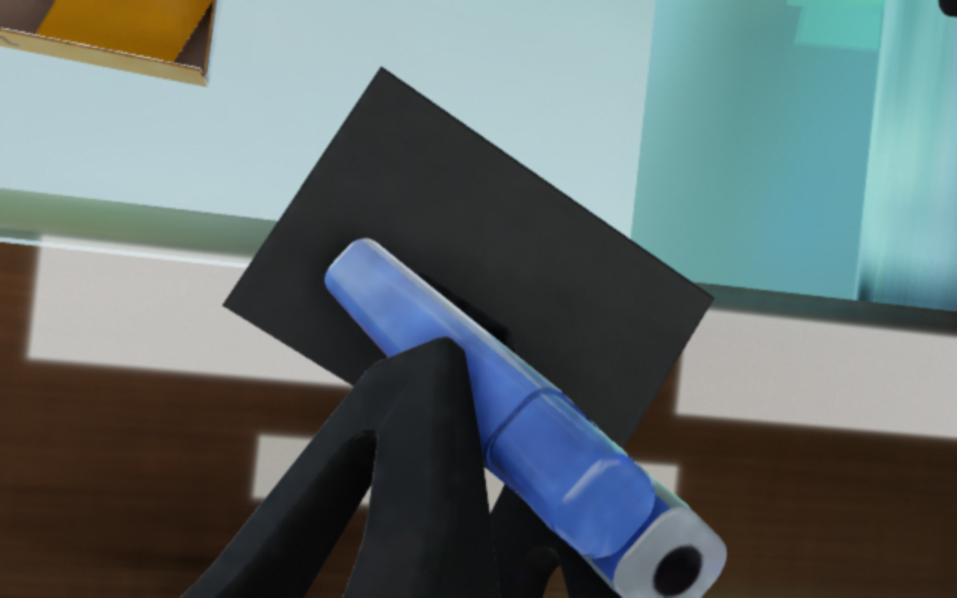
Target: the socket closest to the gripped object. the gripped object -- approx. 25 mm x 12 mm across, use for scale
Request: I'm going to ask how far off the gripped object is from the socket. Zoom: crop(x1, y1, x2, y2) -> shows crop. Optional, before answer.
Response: crop(90, 0, 630, 540)
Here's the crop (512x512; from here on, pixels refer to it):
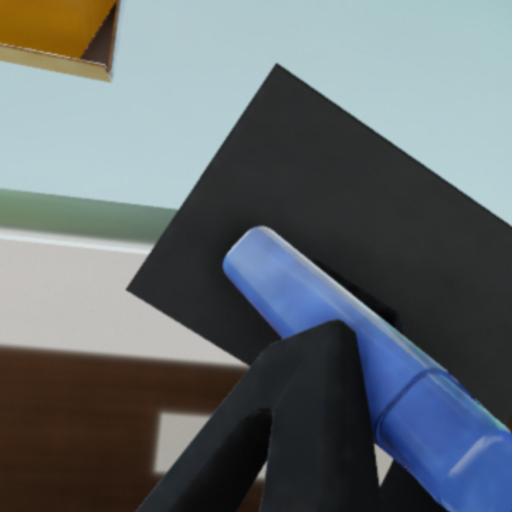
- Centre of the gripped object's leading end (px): [281, 282]
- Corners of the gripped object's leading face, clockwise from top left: [259, 217], [344, 298], [303, 343], [214, 265]

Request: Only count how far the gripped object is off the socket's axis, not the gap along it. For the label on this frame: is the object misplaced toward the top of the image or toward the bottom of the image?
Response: Top

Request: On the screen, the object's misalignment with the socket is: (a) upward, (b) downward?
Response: (a) upward

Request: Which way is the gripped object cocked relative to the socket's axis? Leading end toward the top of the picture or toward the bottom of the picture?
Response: Up

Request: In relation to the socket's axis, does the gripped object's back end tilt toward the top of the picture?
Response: No
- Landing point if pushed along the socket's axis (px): [276, 281]
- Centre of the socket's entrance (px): [336, 316]

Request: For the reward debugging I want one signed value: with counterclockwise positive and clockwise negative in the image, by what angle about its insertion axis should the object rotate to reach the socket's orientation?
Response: 9.3°

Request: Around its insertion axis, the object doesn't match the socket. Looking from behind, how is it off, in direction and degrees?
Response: Clockwise by 9.3°

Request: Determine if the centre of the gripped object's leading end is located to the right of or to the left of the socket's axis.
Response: Left
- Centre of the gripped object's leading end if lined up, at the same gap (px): [346, 319]

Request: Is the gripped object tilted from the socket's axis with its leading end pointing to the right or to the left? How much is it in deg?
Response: Left, 13.6°

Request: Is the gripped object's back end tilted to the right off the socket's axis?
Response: Yes

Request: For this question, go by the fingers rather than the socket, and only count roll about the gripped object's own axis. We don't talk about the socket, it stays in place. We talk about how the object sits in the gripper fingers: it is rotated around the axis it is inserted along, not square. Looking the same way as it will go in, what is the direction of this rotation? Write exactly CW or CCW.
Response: CW

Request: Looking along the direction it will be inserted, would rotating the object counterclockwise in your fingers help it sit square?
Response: Yes
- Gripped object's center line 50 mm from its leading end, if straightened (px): [317, 287]
